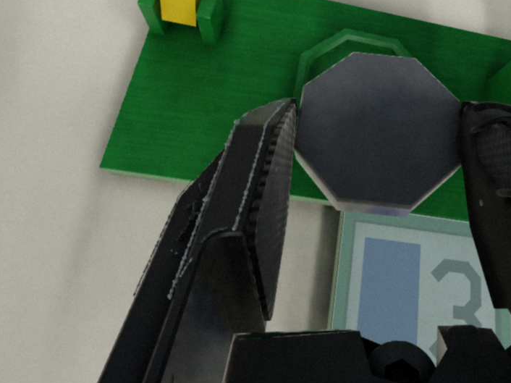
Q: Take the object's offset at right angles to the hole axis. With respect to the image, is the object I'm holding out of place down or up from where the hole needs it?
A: down
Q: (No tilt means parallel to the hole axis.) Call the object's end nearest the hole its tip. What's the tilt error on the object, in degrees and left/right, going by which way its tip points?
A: 9.4° right
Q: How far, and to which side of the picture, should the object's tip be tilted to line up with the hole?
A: 9.4° to the left
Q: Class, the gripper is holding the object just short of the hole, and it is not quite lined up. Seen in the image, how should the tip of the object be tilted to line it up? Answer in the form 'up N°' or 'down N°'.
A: up 4.3°
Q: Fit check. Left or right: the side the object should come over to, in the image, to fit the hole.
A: Right
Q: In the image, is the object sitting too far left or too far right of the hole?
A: Left
